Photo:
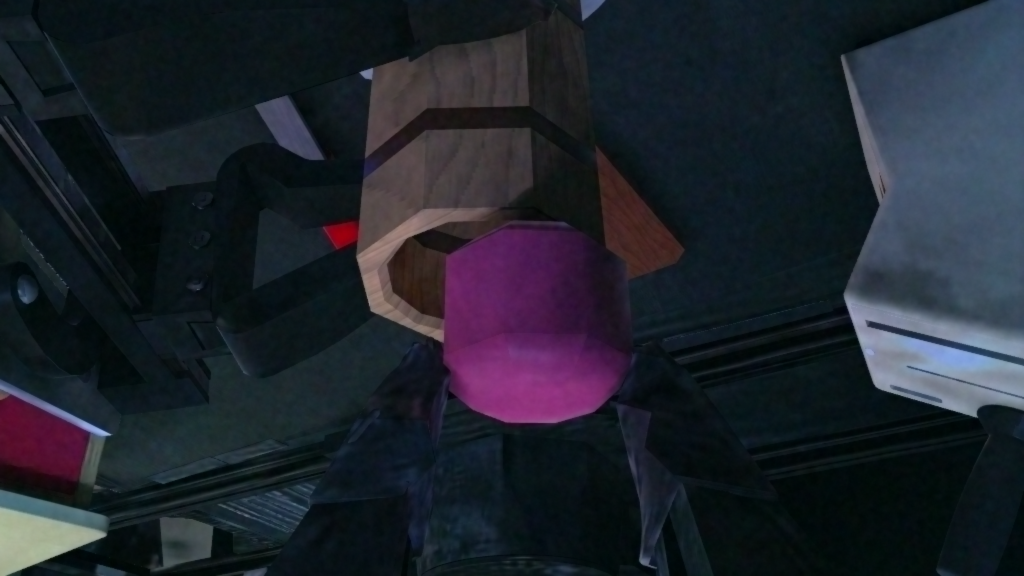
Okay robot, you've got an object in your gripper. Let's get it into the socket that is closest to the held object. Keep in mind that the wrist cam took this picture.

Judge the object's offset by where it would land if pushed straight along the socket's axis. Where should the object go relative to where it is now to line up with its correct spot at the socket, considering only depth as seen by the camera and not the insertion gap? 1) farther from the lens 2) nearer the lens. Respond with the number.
1
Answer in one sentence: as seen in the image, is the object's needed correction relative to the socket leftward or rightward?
Its needed correction is leftward.
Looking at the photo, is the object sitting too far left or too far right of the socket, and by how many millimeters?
Too far right, 8.2 mm
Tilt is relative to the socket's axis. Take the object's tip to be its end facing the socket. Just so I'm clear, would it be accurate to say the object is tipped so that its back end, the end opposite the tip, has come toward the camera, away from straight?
No
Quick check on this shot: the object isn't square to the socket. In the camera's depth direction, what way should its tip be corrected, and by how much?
Away from the camera, 5°
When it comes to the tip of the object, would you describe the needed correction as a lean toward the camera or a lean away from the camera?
Away
